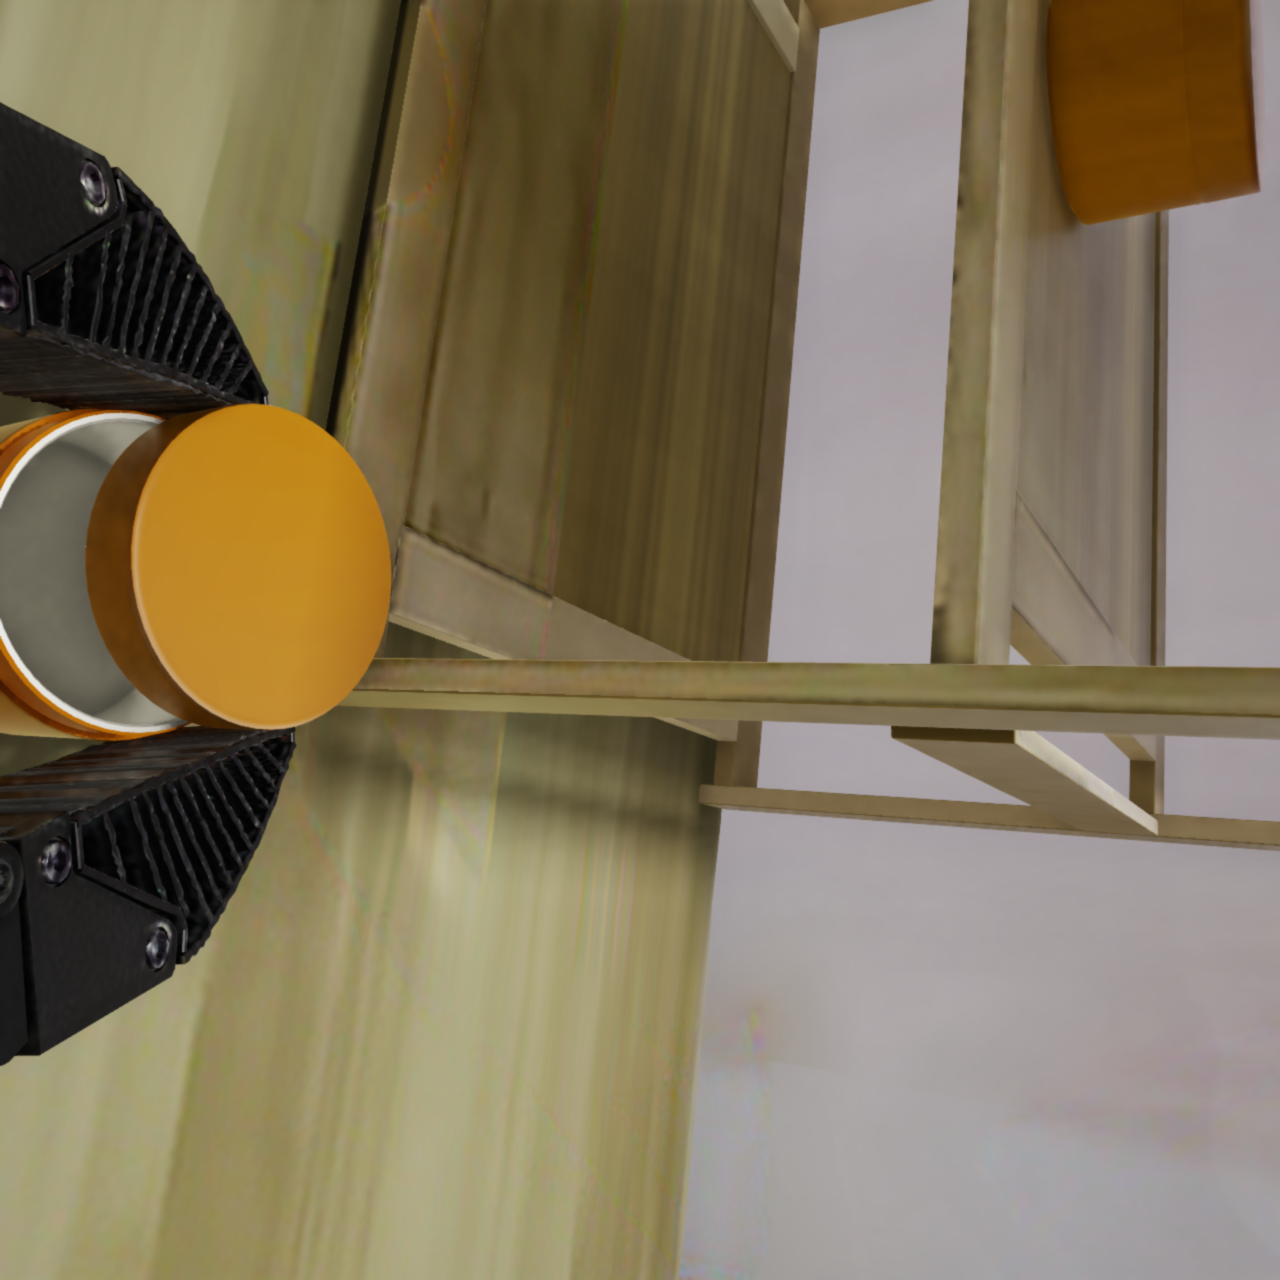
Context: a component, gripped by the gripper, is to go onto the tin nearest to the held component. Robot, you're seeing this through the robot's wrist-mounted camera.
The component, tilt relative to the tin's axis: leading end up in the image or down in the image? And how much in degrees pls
1° up

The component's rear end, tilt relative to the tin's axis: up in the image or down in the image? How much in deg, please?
1° down

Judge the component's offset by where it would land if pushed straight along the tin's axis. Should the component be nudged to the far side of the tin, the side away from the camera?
No

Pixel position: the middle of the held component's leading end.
(232, 570)

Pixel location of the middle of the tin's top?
(146, 573)

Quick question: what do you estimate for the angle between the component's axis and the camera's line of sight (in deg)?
39

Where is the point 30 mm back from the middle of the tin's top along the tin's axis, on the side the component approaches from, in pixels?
(280, 562)

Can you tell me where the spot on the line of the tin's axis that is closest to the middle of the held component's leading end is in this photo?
(152, 572)

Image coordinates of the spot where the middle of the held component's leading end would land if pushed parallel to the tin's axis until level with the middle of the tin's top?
(226, 571)

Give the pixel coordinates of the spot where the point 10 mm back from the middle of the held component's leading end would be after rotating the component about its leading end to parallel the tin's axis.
(273, 567)
